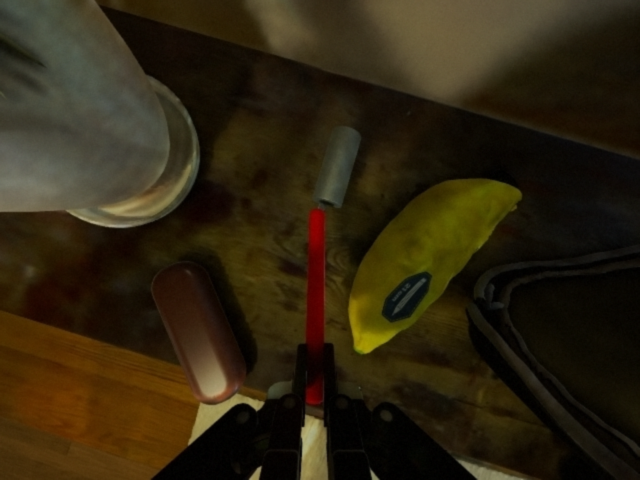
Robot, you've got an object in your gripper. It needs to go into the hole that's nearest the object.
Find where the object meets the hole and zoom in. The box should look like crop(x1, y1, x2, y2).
crop(280, 160, 380, 260)
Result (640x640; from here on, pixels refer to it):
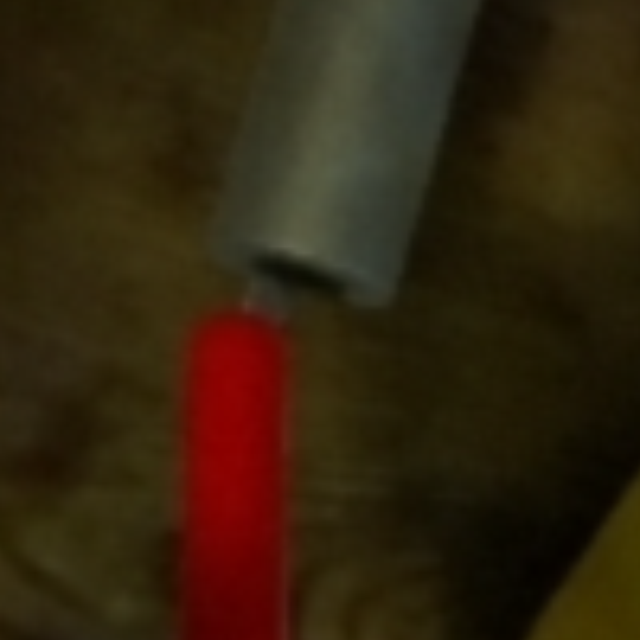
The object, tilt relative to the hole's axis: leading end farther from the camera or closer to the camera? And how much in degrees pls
Farther, 18°
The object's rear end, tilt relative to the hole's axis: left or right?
Right
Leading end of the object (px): (238, 326)
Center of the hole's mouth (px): (298, 275)
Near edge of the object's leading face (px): (240, 305)
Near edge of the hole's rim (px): (302, 264)
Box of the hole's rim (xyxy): [247, 256, 350, 293]
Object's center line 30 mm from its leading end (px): (234, 559)
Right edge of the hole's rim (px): (349, 291)
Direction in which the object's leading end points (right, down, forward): [0.01, -0.94, 0.33]
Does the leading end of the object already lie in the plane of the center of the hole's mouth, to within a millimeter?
No
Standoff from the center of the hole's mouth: 10.0 mm
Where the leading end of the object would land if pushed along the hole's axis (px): (261, 249)
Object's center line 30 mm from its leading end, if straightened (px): (169, 561)
